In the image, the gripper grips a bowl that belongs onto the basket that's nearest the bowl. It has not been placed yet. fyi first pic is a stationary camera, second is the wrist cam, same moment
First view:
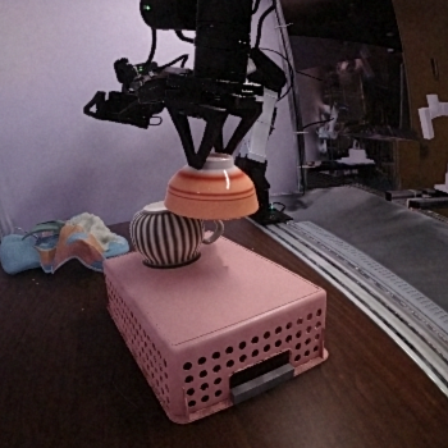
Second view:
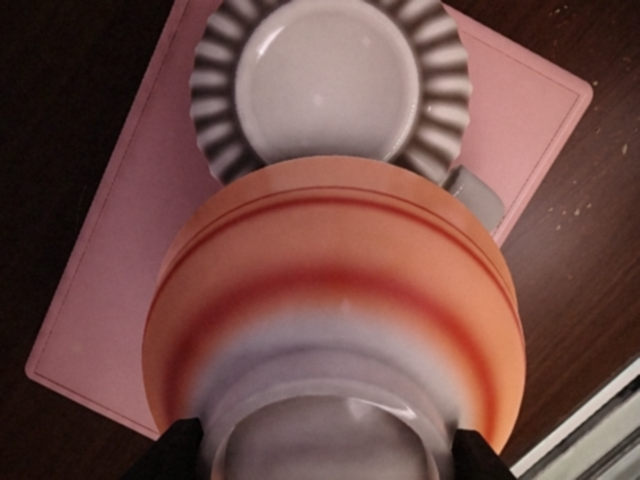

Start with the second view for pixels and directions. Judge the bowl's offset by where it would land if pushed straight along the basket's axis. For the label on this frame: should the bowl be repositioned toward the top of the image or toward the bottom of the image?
Top
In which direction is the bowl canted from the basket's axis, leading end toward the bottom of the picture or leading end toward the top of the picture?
up
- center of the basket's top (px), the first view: (197, 271)
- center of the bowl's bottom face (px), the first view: (211, 203)
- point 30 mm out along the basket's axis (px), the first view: (195, 248)
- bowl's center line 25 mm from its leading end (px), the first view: (211, 183)
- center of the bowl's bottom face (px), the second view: (331, 335)
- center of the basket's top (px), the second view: (281, 246)
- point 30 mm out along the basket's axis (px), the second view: (271, 260)
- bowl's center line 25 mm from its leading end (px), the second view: (329, 383)
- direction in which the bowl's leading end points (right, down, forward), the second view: [0.05, -0.32, 0.95]
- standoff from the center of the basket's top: 80 mm
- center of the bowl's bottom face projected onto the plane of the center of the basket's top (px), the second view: (336, 271)
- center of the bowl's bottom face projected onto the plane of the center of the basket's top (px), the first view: (217, 264)
